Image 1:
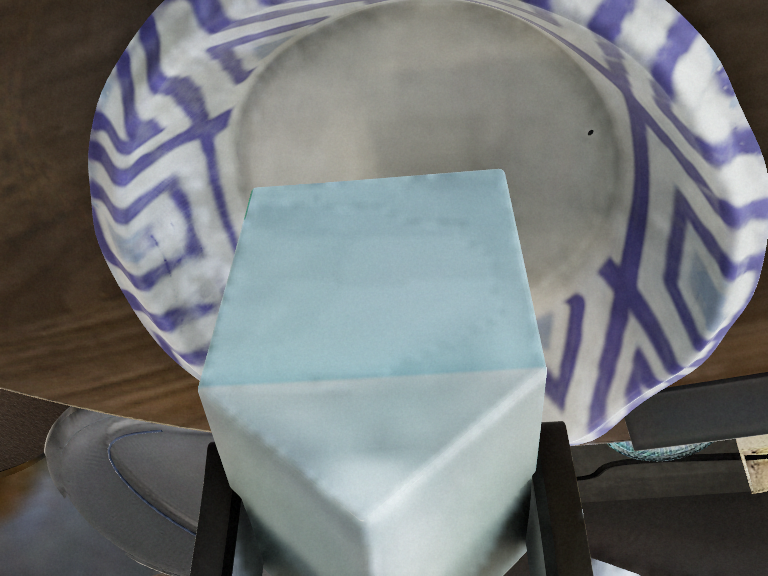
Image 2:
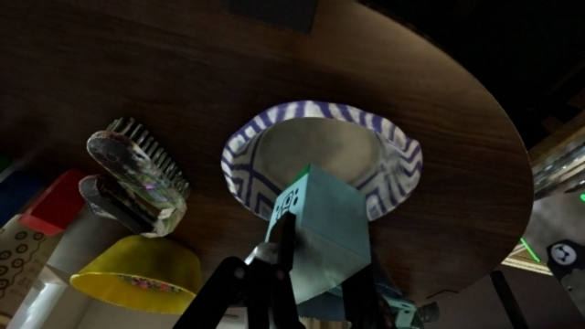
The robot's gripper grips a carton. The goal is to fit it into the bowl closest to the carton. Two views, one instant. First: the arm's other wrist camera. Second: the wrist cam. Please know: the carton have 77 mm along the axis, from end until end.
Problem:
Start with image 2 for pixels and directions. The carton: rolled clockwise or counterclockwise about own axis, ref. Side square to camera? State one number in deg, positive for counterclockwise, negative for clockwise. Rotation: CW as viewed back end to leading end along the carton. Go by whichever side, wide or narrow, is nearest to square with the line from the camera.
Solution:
-30
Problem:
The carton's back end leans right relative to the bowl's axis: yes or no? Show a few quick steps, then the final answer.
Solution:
Leading end at (318, 195)
50 mm back along its center line: (312, 254)
If it were straight, that would be at (319, 257)
The difference has a component of 6.8 px left
At about 1.57 px/mm, that's 6.8 / 1.57 = 4.3 mm
Its back end leans asin(4.3 / 50) = 5° that way, so its leading end points right
Answer: no
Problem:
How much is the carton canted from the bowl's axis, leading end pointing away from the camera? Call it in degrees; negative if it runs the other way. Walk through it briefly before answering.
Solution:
If it were straight, the carton would be seen about 53° from end-on
It's seen about 49° from end-on
Its back end leans 53 - 49 = 4° toward the camera, so its leading end points away from the camera
Answer: 4
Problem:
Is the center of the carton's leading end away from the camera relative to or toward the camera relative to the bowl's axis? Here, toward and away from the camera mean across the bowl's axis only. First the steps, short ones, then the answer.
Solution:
Image 2: leading end at (318, 195), bowl at (318, 184)
Image 1: leading end at (387, 274), bowl at (409, 278)
Let g be the gap along the axis, d the offset away from image 2's camera, and s the offset to the right in image 2
s ≈ 0.2 mm
In image 2 it looks 8.2 mm out along the axis: 0.77 g + 0.64 d = 8.2
In image 1 it looks -0.2 mm out along the axis: 0.65 g - 0.55 d + 0.53 s = -0.2
Solving: g = 5.1 mm, d = 6.6 mm
Answer: away
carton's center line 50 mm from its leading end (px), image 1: (384, 463)
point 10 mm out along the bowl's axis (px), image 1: (405, 307)
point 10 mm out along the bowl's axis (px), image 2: (318, 195)
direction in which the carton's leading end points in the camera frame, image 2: [0.16, -0.67, 0.73]
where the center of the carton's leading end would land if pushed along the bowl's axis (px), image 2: (318, 190)
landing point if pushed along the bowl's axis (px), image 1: (390, 259)
